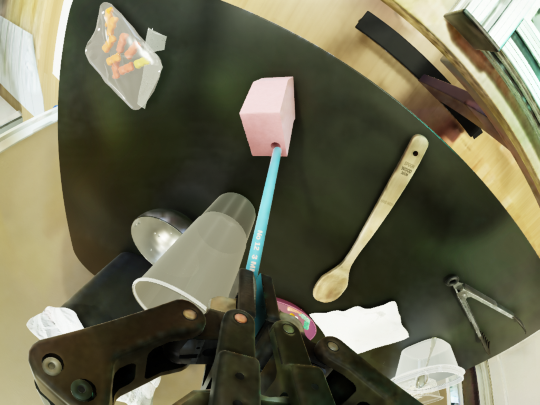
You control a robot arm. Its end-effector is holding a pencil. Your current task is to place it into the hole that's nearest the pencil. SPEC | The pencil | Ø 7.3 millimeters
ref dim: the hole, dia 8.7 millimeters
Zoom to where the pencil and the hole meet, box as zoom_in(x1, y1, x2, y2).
zoom_in(210, 110, 310, 210)
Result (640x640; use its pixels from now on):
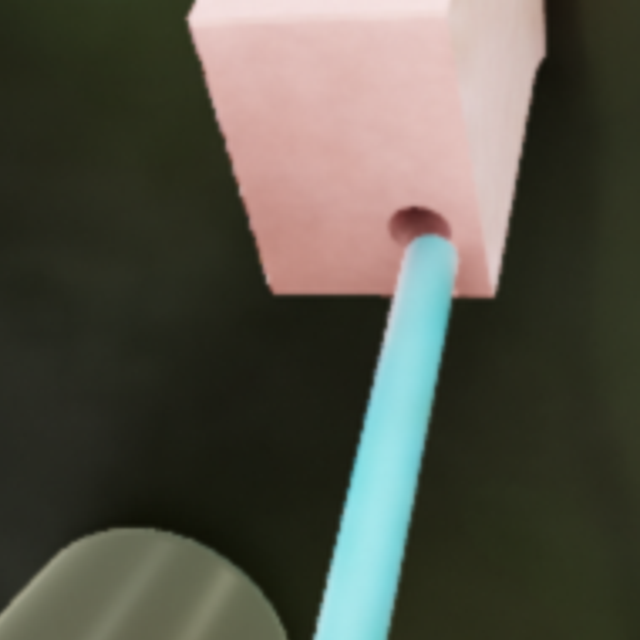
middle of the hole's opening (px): (419, 230)
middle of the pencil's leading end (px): (432, 253)
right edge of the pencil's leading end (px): (459, 259)
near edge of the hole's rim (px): (424, 207)
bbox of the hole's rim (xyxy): [388, 206, 451, 252]
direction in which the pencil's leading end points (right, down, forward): [0.15, -0.73, 0.67]

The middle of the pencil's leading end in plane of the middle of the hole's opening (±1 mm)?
no
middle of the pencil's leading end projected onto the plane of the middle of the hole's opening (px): (437, 231)

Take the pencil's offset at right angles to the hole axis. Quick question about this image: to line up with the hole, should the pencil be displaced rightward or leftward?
It should be displaced leftward.

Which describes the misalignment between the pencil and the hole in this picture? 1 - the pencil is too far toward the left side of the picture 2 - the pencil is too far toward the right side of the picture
2

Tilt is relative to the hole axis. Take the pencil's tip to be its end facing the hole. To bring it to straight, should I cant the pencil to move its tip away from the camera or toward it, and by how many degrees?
Tip toward the camera, 9.7°

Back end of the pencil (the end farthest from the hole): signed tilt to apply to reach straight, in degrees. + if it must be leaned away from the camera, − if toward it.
9.7°
